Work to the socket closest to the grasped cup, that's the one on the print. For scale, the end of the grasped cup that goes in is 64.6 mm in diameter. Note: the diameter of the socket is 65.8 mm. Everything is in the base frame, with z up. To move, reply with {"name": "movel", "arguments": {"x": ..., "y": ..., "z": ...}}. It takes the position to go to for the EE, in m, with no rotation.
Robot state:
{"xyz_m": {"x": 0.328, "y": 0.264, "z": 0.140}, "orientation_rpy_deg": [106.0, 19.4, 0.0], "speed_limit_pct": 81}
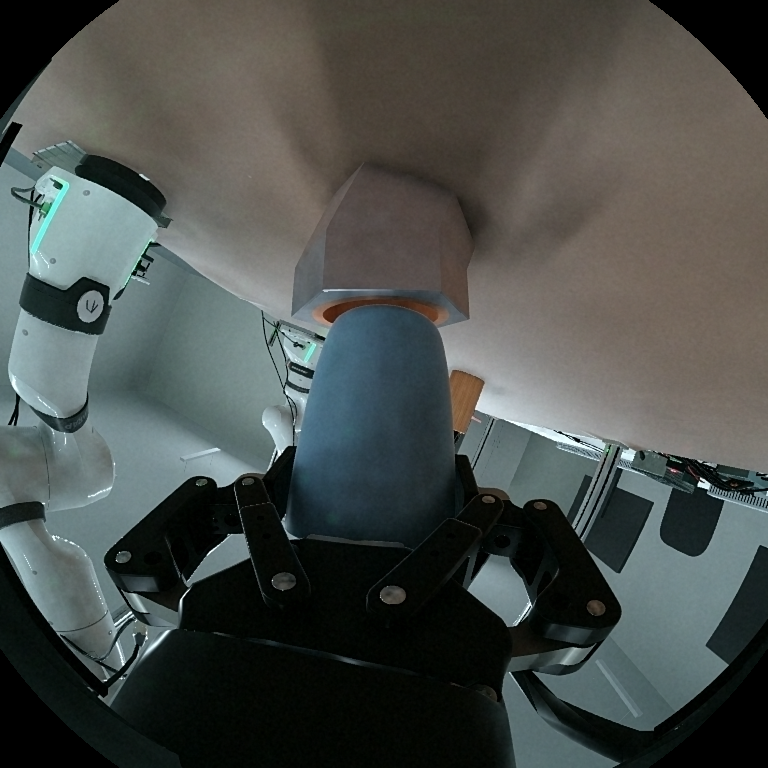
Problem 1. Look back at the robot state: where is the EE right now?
{"x": 0.328, "y": 0.264, "z": 0.140}
